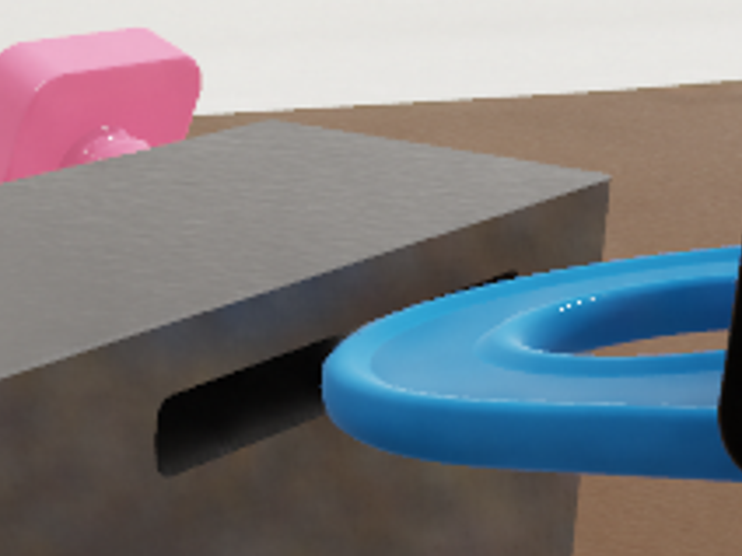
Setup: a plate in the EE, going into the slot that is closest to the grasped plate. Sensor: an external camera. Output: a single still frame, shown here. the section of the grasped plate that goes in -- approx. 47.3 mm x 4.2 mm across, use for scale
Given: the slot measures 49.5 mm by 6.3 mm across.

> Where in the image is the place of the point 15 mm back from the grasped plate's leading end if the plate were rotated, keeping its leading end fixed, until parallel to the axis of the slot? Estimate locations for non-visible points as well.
(554, 379)
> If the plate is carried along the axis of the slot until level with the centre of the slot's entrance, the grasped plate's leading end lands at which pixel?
(334, 328)
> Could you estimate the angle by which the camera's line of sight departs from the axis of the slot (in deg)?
57
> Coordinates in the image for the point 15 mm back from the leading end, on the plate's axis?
(556, 340)
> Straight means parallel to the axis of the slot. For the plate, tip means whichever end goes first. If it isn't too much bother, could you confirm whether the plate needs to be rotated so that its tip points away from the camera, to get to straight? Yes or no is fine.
No
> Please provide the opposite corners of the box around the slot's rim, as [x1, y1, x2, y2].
[154, 266, 522, 483]
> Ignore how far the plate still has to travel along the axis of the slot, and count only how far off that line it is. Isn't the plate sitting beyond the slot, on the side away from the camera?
No
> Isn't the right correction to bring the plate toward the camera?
No
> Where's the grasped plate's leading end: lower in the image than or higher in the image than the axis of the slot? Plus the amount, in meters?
0.002 m higher
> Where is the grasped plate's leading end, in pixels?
(384, 340)
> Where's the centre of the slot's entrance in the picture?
(355, 365)
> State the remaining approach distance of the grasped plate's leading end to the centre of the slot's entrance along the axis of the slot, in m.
0.005 m
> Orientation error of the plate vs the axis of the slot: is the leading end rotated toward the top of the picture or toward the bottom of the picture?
Down
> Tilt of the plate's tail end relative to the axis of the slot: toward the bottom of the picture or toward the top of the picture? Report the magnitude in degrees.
11 deg up
